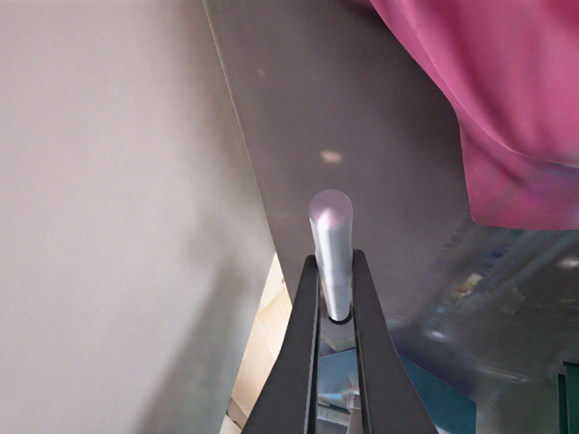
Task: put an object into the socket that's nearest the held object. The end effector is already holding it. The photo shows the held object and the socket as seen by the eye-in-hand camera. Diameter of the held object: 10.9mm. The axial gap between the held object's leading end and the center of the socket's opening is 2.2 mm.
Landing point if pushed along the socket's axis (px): [338, 311]
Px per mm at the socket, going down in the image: 1.9
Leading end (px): [338, 310]
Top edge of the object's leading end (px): [337, 299]
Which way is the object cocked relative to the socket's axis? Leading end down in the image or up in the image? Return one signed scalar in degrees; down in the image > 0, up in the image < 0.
-5.3
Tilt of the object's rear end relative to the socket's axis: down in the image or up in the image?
Down
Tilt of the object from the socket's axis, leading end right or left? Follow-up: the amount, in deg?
1.3° left
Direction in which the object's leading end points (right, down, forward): [0.12, 0.36, 0.92]
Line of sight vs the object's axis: 9.1°
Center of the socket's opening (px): [339, 311]
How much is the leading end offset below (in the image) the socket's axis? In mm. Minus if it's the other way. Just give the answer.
+0.1
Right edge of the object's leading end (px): [349, 309]
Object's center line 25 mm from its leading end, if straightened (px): [336, 296]
